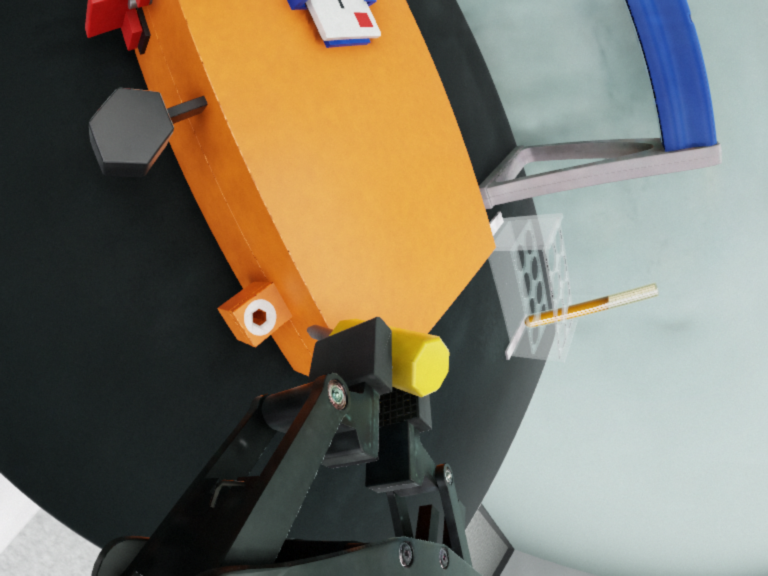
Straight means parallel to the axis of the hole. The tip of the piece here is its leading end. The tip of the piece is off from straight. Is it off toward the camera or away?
away
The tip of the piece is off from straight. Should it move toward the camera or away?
toward
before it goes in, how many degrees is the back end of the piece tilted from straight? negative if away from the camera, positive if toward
+2°
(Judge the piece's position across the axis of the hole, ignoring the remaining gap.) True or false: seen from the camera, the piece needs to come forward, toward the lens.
True
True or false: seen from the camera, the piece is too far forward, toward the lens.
False
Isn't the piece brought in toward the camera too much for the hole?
No
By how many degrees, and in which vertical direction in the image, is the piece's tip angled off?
3° up
